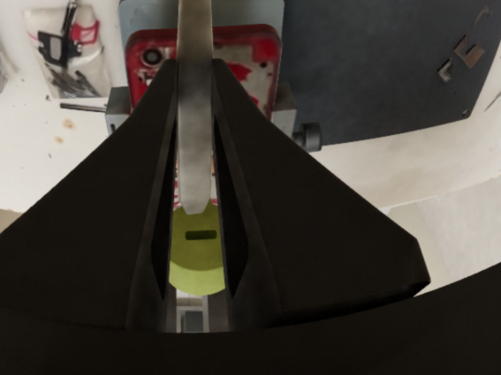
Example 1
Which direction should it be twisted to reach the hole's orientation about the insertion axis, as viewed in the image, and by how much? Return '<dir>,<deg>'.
clockwise,7
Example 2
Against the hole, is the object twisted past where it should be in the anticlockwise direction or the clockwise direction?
anticlockwise
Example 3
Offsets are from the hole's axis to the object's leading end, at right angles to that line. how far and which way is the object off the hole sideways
2.6 mm left
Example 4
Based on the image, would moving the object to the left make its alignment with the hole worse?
Yes
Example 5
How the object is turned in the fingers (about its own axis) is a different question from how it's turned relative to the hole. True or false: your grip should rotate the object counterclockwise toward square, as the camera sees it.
False
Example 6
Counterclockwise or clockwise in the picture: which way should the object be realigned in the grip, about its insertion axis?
clockwise
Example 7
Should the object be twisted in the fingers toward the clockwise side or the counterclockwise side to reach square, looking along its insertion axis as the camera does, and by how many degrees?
the clockwise side, 8 degrees
